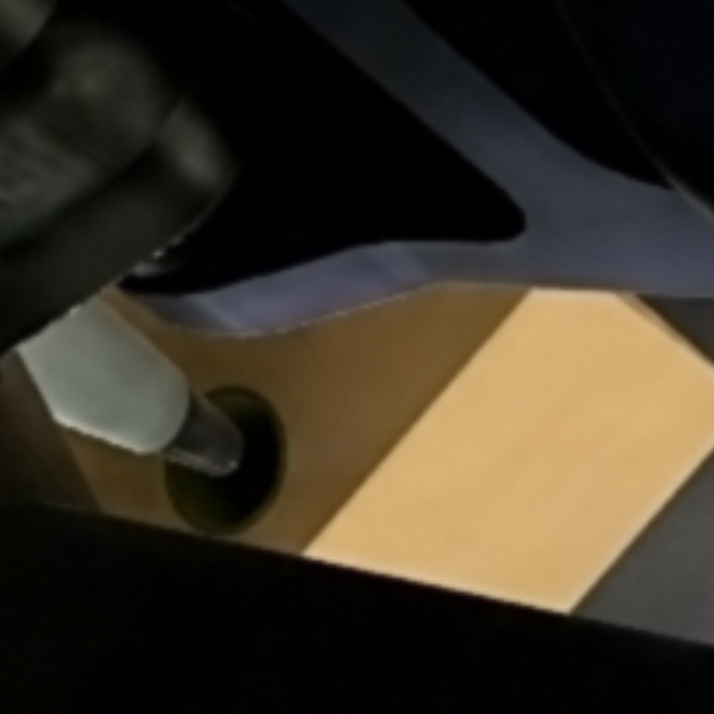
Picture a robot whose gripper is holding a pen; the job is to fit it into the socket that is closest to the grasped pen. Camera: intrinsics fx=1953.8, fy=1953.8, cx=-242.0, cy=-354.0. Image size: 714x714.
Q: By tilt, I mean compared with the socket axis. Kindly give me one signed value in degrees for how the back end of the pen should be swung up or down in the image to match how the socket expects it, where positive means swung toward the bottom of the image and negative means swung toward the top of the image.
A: +2°
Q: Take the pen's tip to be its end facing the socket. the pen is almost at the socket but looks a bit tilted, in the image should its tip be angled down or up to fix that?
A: its tip should be angled up.
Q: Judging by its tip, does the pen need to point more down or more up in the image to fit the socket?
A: up
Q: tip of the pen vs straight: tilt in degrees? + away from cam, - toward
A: -6°
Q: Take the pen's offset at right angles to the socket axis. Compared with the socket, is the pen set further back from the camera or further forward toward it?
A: Further forward
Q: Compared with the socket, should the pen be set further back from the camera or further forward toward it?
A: Further back
